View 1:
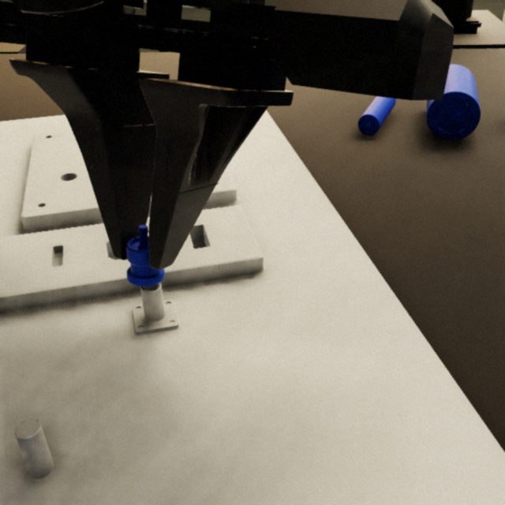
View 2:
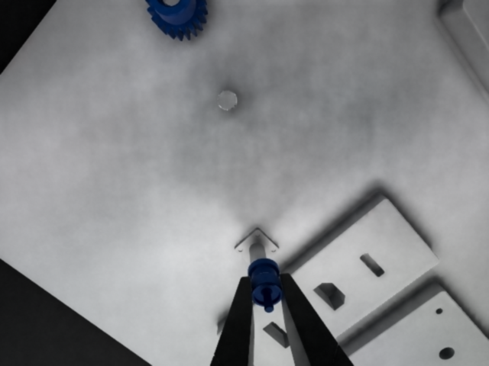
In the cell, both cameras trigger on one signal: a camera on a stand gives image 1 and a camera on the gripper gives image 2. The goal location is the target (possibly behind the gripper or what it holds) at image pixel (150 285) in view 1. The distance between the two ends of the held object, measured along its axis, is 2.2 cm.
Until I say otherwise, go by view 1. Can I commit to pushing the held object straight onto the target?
Not yet. Swing the held object's rear end 4° to the left and 6° nearer to the camera, pivoting on its leading end. Move the held object 1.4 mm to the right and 1.0 mm nearer to the camera. Then guide it straight on.
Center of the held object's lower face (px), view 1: (146, 277)
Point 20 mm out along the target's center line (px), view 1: (144, 242)
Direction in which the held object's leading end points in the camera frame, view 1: [-0.03, 0.89, 0.46]
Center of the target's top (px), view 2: (259, 266)
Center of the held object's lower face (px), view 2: (263, 270)
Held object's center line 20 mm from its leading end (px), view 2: (268, 305)
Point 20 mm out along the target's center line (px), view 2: (263, 295)
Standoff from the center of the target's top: 3.4 mm
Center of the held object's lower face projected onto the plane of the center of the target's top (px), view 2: (262, 265)
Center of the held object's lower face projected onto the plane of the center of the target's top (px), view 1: (147, 284)
